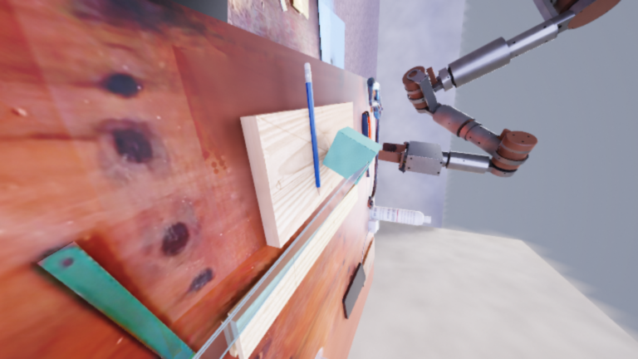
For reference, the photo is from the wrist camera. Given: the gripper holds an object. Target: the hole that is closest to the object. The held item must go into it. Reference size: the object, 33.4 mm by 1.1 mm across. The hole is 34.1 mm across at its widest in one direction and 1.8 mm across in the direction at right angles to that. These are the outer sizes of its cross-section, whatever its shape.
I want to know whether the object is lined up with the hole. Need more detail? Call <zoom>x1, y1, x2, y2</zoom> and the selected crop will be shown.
<zoom>310, 140, 410, 240</zoom>
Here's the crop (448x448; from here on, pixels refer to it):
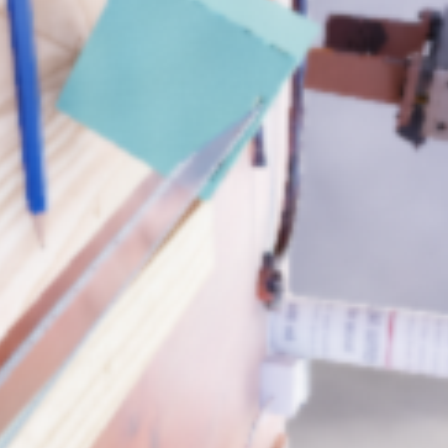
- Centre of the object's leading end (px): x=220, y=134
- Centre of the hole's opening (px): x=235, y=139
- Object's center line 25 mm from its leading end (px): x=199, y=160
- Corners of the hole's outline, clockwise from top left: x=260, y=93, x=265, y=96, x=212, y=181, x=207, y=178
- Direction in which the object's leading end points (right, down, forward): [0.41, -0.34, 0.84]
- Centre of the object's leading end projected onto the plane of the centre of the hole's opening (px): x=223, y=130
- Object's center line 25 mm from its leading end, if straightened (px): x=199, y=161
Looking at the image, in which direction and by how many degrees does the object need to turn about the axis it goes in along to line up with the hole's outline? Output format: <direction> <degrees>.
counterclockwise 22
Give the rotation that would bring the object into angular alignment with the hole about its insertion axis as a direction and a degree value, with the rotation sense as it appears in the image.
anticlockwise 22 deg
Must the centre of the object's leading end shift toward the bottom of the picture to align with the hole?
Yes
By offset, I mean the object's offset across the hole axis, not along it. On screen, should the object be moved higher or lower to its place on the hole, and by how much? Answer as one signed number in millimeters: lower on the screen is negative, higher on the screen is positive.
-2 mm
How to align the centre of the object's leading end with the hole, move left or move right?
Right
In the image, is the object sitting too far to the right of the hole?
No
